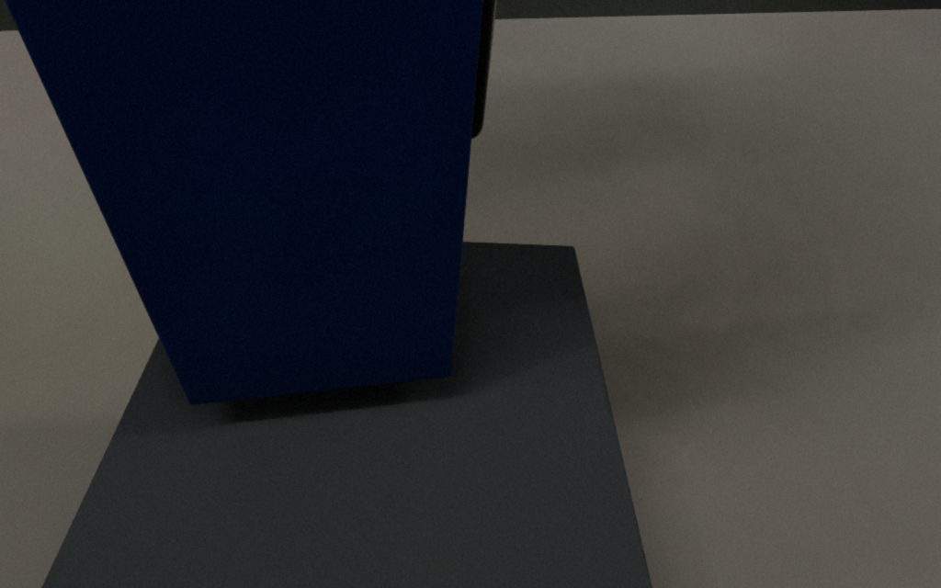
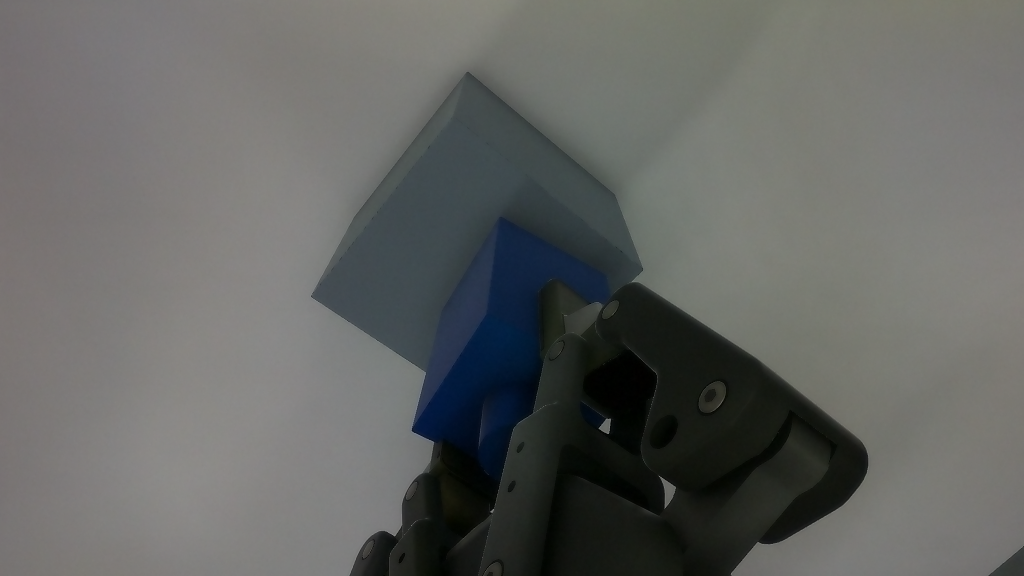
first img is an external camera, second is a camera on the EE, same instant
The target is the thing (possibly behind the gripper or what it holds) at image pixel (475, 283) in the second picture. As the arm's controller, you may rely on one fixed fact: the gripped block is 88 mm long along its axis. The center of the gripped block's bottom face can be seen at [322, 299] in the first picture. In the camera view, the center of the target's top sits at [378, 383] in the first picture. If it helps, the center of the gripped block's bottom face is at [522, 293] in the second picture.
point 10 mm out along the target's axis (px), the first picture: [376, 349]
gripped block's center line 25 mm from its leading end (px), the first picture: [307, 196]
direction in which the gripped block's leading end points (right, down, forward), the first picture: [-0.07, 0.70, 0.71]
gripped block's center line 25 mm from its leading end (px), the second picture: [521, 328]
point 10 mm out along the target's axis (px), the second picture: [474, 296]
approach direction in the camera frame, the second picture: [0.00, -0.47, 0.88]
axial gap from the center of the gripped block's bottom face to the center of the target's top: 9 mm
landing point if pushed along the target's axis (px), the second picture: [522, 282]
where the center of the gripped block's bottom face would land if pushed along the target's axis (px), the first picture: [327, 331]

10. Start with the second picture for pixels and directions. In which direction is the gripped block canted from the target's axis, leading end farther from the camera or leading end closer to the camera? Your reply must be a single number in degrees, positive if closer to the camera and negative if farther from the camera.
-1

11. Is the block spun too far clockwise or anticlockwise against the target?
anticlockwise

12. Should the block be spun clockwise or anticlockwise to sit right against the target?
clockwise

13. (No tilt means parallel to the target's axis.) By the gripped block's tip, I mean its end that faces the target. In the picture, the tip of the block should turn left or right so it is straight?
left

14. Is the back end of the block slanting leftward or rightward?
It slants leftward.

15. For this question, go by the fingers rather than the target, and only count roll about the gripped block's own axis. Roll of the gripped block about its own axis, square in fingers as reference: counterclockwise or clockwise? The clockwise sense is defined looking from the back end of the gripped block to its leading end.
counterclockwise

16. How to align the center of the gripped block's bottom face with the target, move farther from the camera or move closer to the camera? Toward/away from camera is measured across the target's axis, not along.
farther

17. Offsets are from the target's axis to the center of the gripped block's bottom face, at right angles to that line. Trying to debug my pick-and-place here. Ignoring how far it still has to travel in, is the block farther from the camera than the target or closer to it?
Closer
